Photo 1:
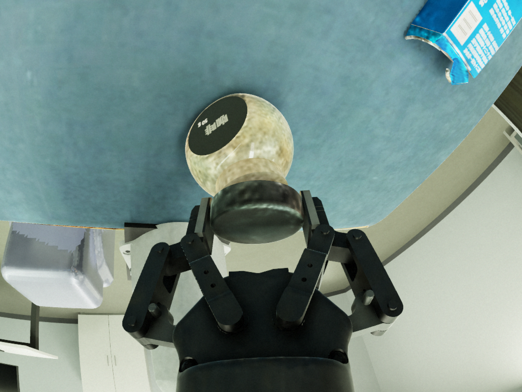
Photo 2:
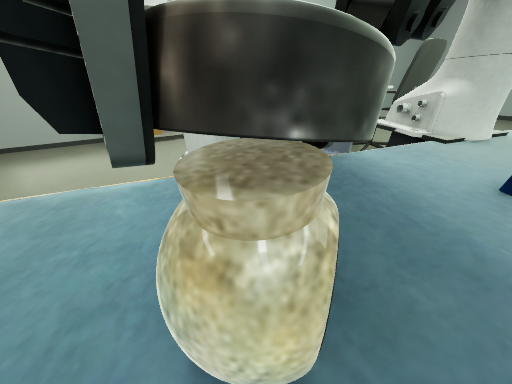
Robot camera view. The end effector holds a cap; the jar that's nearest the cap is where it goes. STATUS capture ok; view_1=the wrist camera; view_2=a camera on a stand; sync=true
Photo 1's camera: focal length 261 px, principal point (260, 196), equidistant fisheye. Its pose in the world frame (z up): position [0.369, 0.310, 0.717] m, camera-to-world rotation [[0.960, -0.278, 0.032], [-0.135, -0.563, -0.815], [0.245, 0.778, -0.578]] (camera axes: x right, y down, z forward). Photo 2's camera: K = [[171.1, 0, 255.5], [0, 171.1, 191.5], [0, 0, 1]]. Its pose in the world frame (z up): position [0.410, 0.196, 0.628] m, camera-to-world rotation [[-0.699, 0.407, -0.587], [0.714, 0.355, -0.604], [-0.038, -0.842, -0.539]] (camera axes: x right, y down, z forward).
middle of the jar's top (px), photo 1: (253, 197)
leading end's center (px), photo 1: (256, 206)
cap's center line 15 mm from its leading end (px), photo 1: (257, 225)
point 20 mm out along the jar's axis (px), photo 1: (260, 219)
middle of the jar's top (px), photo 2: (252, 157)
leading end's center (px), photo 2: (255, 129)
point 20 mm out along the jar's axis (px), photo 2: (249, 94)
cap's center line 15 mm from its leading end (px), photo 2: (258, 74)
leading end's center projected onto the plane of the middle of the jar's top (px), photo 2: (256, 158)
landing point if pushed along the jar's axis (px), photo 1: (253, 195)

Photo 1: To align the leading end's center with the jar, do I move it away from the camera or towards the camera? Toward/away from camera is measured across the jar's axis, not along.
away

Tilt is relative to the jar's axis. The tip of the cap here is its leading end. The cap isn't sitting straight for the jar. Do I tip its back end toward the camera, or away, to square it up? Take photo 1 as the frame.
Toward

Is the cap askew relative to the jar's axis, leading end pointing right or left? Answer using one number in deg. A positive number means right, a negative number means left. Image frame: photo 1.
11

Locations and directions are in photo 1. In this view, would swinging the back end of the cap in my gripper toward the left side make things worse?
Yes
